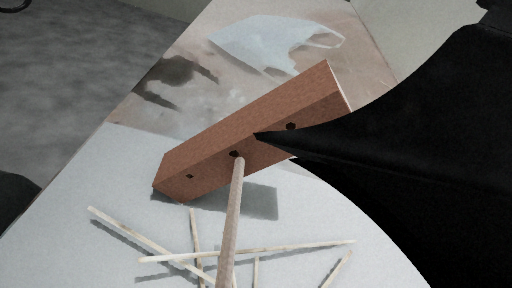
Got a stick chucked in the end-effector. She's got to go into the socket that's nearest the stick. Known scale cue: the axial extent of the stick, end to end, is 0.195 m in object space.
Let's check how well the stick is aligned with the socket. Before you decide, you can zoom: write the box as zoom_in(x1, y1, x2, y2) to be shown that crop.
zoom_in(190, 110, 290, 210)
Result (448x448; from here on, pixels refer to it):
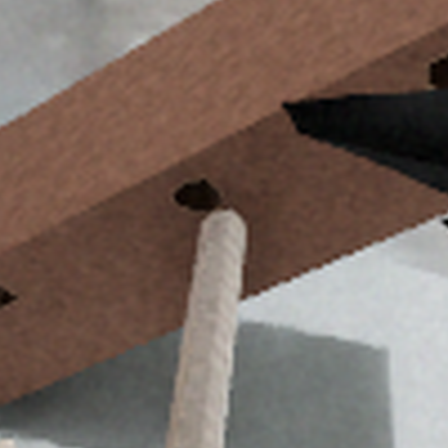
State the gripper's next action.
Swing the stick's rear end 8 degrees away from the camera, pivoting on its leading end. Move the stick 4.5 mm left and 2.2 mm toward the camera. Then slide it straight in.
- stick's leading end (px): (224, 227)
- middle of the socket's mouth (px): (198, 198)
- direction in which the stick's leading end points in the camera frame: [0.03, -0.60, 0.80]
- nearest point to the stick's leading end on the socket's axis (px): (196, 215)
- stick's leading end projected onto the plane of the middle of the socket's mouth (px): (225, 210)
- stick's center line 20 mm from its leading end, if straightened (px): (215, 333)
